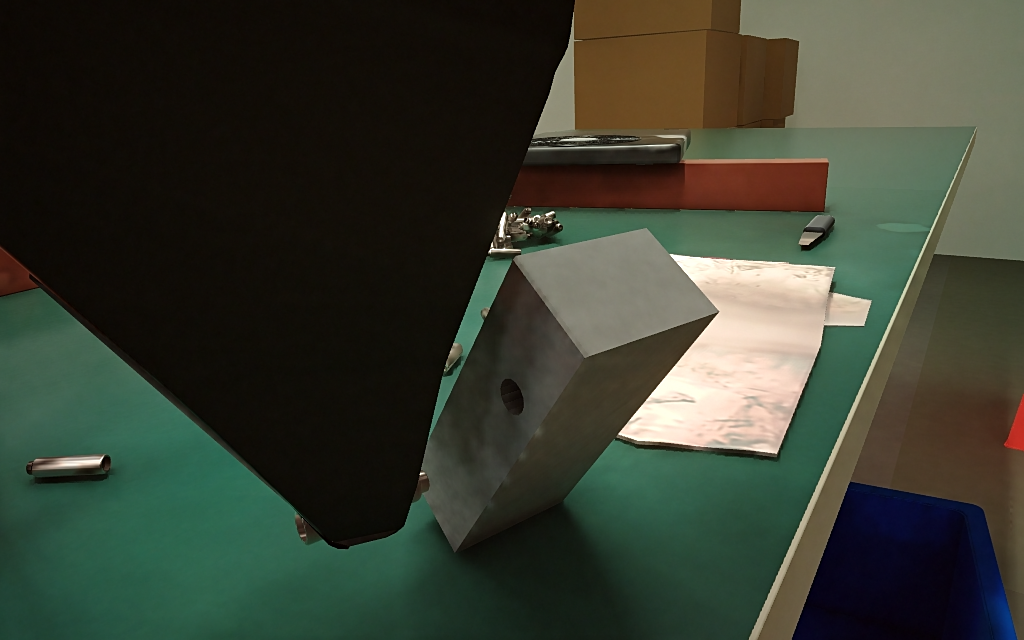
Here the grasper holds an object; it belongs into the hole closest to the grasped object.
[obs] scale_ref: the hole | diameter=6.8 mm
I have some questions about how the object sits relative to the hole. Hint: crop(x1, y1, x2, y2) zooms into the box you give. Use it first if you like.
crop(240, 290, 590, 640)
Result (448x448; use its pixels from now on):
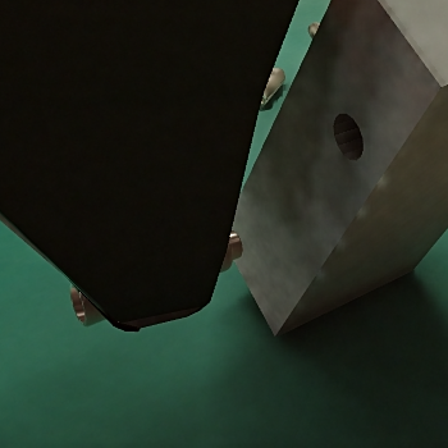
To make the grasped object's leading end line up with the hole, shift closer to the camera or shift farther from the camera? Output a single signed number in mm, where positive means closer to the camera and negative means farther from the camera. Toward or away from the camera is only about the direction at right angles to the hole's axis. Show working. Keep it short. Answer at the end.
Leading end at (236, 243), hole at (348, 136)
Gap along the axis ≈ 18.7 mm
Pushed straight in, it lands at (351, 196)
Its miss has a component of 17.2 px farther from the camera
Scale that way ≈ 3.83 px/mm
Offset = 17.2 / 3.83 = 4.5 mm
So: +4.5
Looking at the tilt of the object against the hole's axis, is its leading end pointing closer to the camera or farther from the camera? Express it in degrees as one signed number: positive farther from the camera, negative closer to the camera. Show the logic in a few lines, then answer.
If it were straight, the object would be seen about 66° from end-on
It's seen about 67° from end-on
Its back end leans 67 - 66 = 1° farther from the camera, so its leading end points closer to the camera
So: -1
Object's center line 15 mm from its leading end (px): (126, 285)
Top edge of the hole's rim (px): (339, 113)
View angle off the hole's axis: 57°
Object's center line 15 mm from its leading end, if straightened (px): (128, 287)
